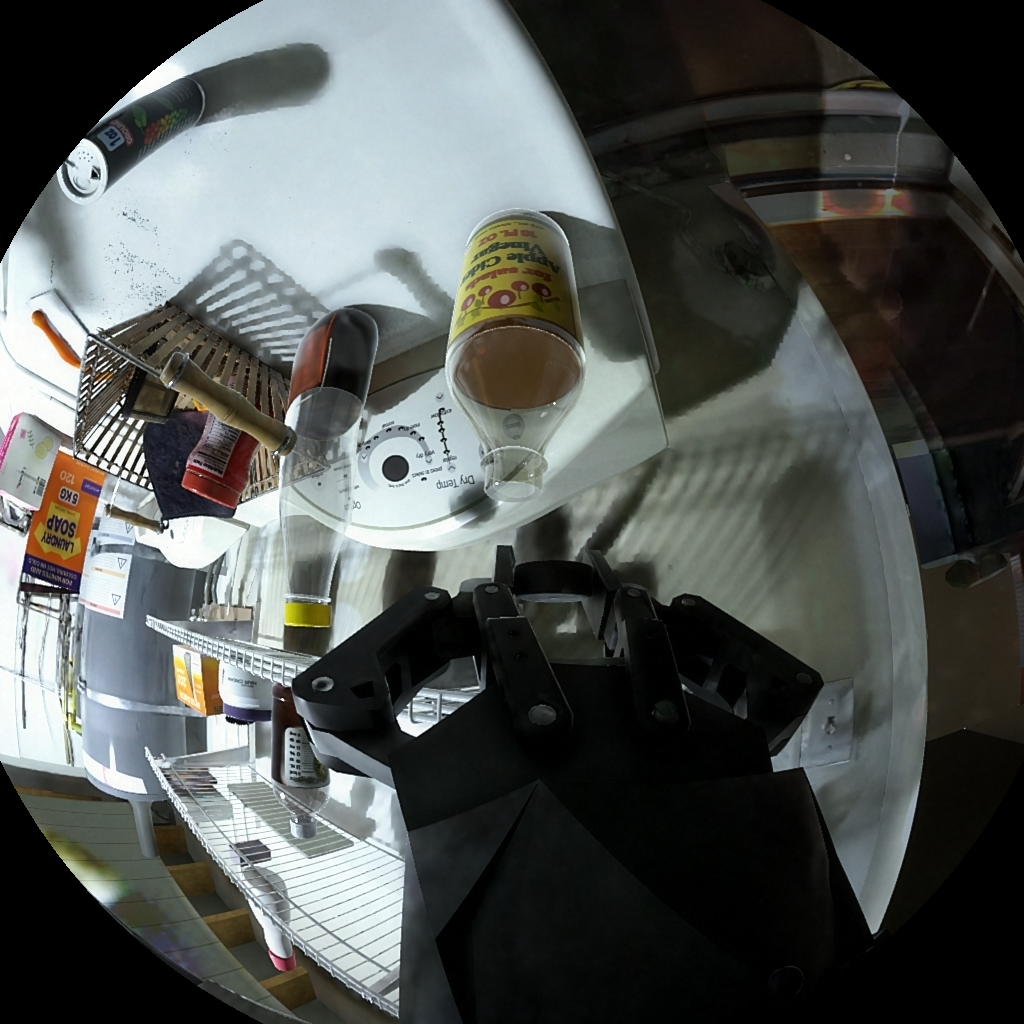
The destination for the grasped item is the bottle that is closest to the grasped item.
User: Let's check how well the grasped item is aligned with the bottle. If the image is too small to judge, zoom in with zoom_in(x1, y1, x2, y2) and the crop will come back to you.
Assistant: zoom_in(430, 410, 680, 660)
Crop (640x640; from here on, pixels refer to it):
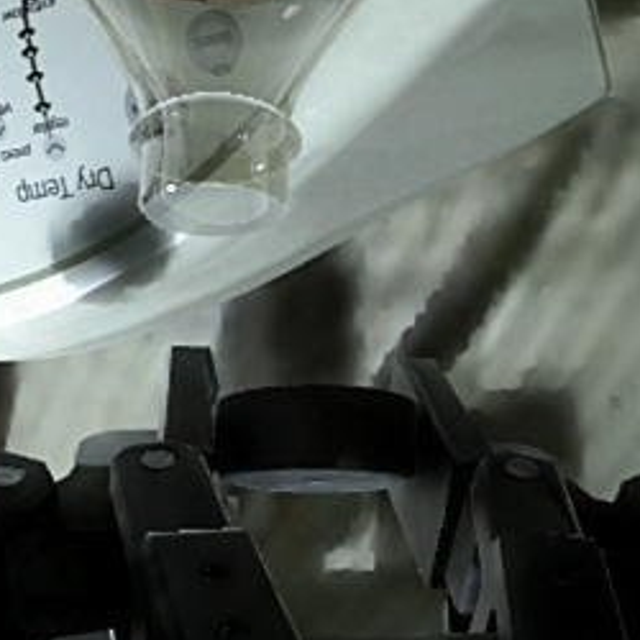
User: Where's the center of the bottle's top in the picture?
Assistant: (213, 211)
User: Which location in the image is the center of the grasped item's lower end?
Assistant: (316, 405)
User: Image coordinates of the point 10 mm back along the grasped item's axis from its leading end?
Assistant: (315, 471)
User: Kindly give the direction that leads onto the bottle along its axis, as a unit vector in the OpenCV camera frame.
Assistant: [0.01, -0.94, 0.34]
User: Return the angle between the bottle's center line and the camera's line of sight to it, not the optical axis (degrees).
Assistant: 67 degrees
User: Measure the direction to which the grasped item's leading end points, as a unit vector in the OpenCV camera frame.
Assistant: [0.04, -0.94, 0.34]
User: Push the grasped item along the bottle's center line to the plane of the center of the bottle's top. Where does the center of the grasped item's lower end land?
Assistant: (312, 205)
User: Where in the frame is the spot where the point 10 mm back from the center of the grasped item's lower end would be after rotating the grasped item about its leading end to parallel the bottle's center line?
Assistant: (317, 471)
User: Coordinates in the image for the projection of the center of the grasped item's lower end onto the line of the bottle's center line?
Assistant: (211, 409)
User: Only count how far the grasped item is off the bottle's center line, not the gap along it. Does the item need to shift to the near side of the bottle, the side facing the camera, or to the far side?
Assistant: far
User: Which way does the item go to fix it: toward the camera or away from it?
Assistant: Away from the camera, 2.6 mm.
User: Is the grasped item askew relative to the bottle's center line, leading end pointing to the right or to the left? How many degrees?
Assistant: Right, 1 degree
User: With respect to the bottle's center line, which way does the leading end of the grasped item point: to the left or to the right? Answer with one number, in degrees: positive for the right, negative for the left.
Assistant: 1
